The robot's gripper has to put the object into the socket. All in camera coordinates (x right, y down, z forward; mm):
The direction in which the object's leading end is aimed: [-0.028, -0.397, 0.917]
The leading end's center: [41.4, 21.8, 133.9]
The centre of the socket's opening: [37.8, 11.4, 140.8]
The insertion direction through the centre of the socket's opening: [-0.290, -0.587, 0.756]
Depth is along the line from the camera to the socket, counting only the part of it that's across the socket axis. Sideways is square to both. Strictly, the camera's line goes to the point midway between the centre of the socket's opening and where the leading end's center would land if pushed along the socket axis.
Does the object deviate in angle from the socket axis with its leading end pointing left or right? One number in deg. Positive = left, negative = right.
-4.0

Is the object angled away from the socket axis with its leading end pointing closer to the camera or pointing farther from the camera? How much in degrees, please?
20.5 degrees farther

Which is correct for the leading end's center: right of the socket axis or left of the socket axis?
Left

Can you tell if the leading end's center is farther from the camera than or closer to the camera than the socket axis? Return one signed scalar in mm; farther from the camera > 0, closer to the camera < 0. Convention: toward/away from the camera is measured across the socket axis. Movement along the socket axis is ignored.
3.3
